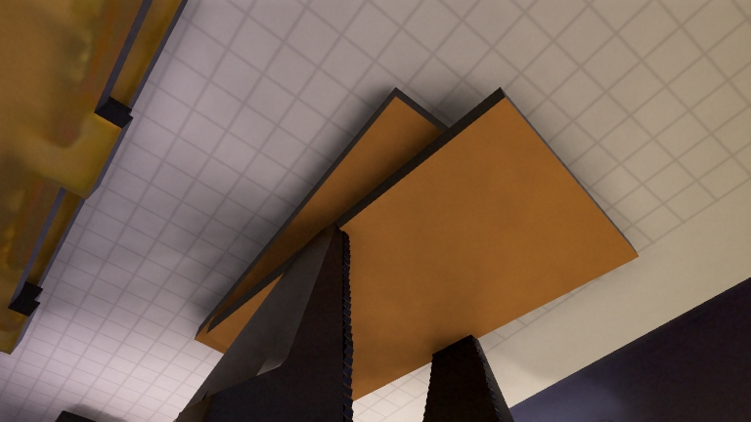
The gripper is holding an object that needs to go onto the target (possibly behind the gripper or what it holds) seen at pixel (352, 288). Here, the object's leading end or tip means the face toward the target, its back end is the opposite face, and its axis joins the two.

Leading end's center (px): x=396, y=283
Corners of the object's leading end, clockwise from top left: x=198, y=318, x=505, y=84, x=629, y=243, x=333, y=398
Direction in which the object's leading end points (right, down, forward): [0.02, -0.59, 0.80]
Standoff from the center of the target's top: 0.1 cm
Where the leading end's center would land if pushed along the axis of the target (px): x=396, y=278
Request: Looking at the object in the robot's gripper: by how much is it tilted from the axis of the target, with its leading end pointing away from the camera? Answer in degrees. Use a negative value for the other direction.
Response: 0
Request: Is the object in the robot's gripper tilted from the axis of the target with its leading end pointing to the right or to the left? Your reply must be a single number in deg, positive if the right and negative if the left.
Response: 0
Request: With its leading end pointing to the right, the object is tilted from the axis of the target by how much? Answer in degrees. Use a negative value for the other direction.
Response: 0
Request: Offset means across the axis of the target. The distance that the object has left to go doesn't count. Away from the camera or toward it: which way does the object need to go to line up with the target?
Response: away
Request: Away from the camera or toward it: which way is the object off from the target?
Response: toward
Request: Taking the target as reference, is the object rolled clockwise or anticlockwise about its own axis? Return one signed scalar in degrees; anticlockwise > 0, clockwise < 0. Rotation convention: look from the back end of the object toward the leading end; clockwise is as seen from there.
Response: -8
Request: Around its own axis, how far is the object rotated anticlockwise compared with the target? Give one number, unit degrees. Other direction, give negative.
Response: -8
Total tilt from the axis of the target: 0 deg
